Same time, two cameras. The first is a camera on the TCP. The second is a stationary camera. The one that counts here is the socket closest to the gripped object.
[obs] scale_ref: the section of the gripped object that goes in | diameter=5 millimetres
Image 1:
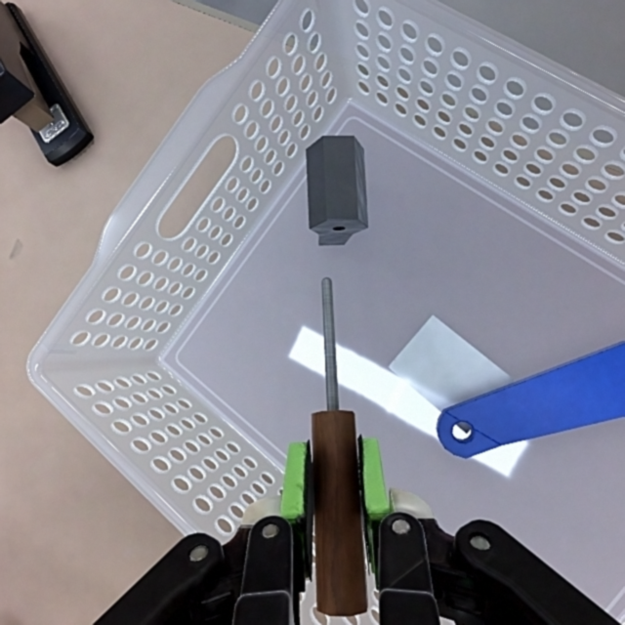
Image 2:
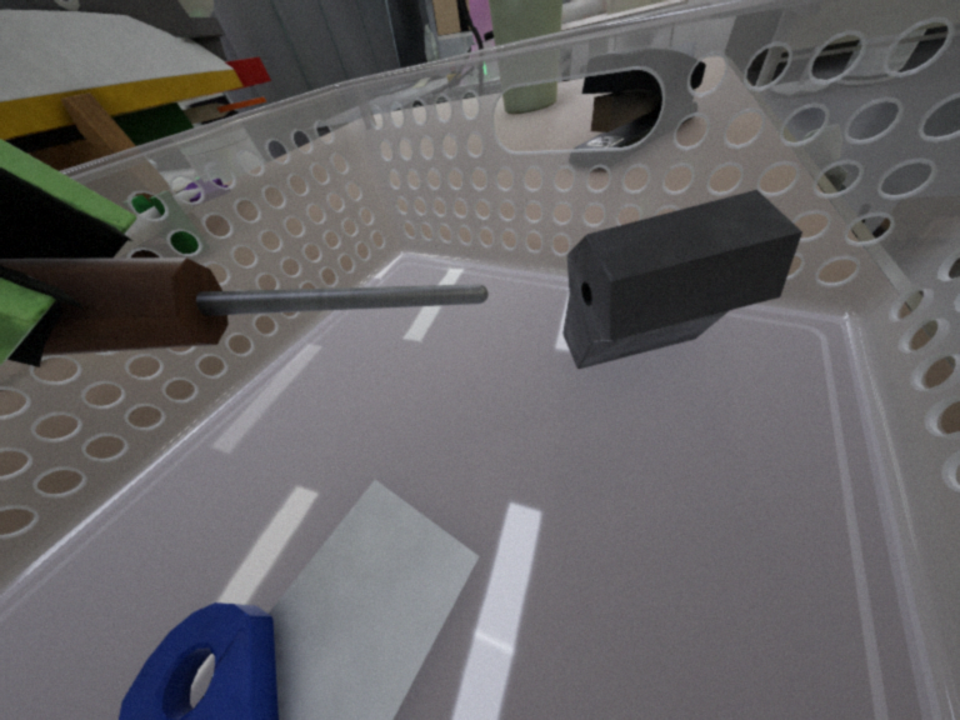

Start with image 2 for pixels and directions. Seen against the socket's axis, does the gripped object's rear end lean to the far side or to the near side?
near side

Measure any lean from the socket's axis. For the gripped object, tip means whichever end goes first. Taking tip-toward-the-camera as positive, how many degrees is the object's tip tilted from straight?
-13 degrees

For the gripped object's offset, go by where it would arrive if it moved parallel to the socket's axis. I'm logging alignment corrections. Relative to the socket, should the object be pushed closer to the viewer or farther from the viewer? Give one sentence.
It should be pushed closer to the viewer.

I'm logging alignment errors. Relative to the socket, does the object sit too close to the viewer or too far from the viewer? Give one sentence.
It sits too far from the viewer.

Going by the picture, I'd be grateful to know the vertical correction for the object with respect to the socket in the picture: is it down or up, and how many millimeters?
Down, 6.3 mm

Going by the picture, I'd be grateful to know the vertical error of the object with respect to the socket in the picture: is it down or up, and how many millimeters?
Up, 6.3 mm
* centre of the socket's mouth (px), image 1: (338,228)
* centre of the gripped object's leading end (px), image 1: (326,277)
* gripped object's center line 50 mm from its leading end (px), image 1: (331,384)
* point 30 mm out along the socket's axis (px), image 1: (342,291)
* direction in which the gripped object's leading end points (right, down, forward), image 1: [-0.03, -0.92, 0.38]
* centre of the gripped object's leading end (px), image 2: (487,293)
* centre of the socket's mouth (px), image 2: (586,293)
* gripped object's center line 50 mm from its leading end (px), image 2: (268,301)
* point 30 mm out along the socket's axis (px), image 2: (470,324)
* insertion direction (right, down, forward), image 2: [0.97, -0.25, -0.01]
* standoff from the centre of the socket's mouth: 23.7 mm
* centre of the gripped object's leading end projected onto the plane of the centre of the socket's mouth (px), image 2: (576,270)
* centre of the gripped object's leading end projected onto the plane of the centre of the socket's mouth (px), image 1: (324,228)
